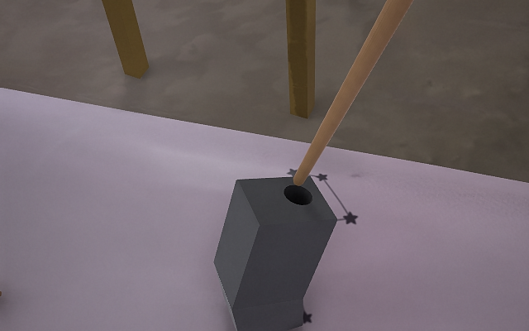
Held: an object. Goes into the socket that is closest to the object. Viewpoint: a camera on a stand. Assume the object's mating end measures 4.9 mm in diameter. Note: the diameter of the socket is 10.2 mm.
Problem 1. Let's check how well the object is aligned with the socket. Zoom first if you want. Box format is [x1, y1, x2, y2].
[250, 100, 360, 210]
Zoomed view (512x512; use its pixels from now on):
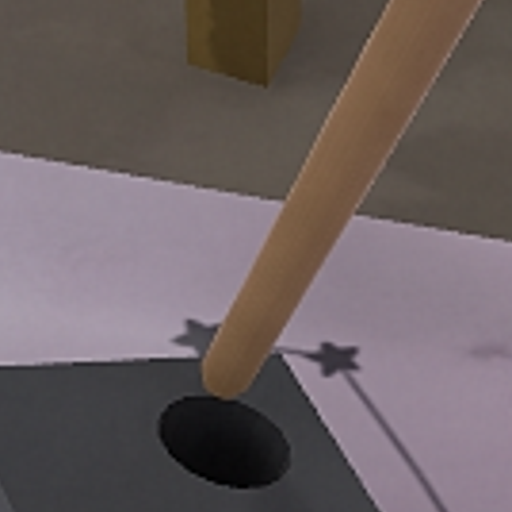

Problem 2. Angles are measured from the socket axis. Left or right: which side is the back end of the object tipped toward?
Right

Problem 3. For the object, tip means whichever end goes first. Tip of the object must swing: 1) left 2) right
2
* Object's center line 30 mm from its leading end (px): [380, 98]
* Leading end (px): [220, 384]
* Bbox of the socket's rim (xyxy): [158, 395, 290, 489]

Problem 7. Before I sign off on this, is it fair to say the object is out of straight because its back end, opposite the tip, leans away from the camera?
No
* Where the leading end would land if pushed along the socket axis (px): [213, 402]
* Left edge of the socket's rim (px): [158, 416]

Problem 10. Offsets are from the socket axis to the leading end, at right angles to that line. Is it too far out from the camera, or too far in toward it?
Too far out from the camera, 4.0 mm.

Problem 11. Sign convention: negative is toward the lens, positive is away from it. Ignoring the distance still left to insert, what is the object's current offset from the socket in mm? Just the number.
4.0
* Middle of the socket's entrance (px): [224, 441]
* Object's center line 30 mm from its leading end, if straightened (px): [339, 50]

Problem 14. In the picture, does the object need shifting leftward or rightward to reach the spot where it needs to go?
It needs shifting rightward.

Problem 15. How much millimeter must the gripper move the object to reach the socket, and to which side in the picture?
1.8 mm to the right
